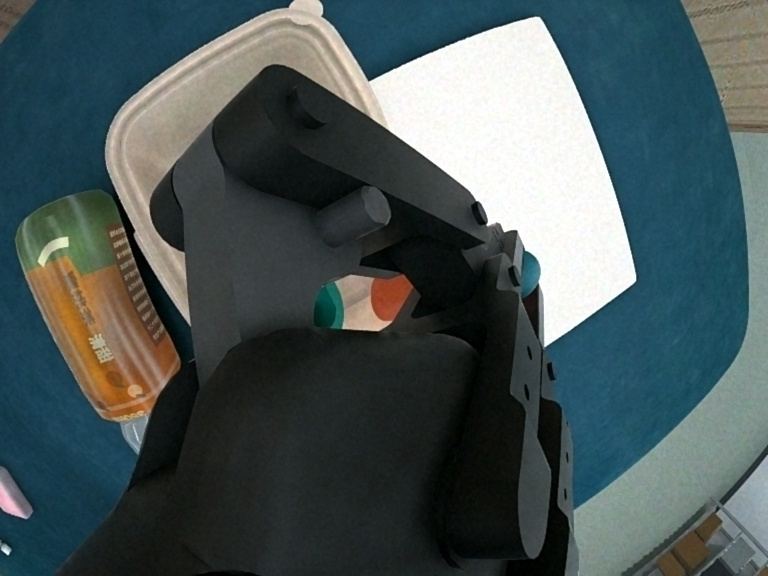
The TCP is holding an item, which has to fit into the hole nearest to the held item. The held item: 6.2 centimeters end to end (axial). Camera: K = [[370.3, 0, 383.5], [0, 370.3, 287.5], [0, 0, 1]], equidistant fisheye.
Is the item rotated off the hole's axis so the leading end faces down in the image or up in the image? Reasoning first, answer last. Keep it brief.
Leading end at x=383, y=297
50 mm back along its center line: x=508, y=282
If it were straight, that would be at x=508, y=270
The difference has a component of 11.9 px down in the image
At about 2.94 px/mm, that's 11.9 / 2.94 = 4.0 mm
Its rear end leans asin(4.0 / 50) = 5° that way, so its leading end points up in the image
Answer: Up
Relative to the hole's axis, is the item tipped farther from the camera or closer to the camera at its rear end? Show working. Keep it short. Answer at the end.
If it were straight, the item would be seen about 62° from end-on
It's seen about 57° from end-on
Its rear end leans 62 - 57 = 5° closer to the camera, so its leading end points farther from the camera
Answer: Closer
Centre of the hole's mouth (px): x=321, y=306
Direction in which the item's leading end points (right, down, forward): [-0.84, 0.11, 0.54]
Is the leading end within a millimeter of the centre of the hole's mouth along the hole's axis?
No
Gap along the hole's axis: 31.0 mm
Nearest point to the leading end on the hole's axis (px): x=382, y=292
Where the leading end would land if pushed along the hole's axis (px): x=322, y=309
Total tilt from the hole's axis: 7°
